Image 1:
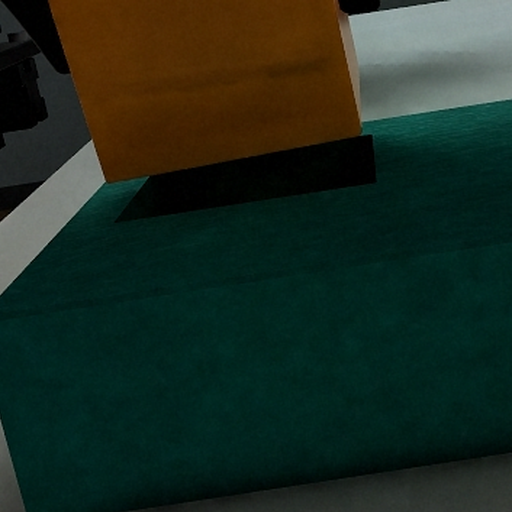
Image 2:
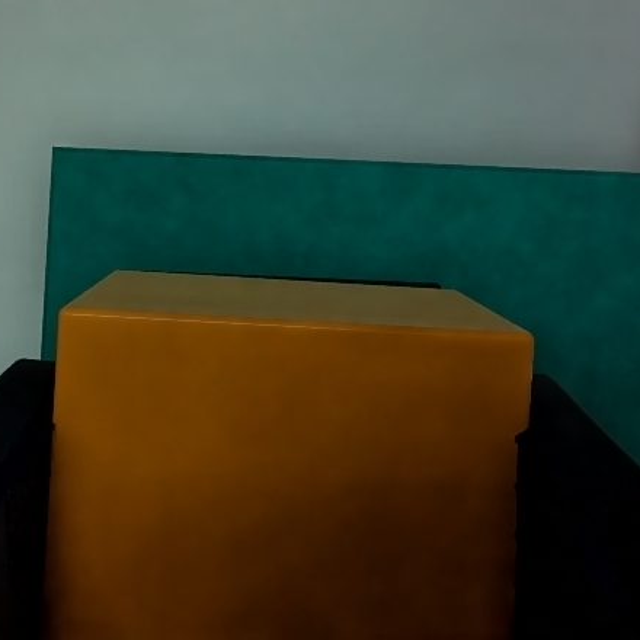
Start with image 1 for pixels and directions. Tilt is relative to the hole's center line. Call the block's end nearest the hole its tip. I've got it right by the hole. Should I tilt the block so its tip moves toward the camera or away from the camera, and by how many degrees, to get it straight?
Tip toward the camera, 7°
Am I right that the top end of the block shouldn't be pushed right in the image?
No
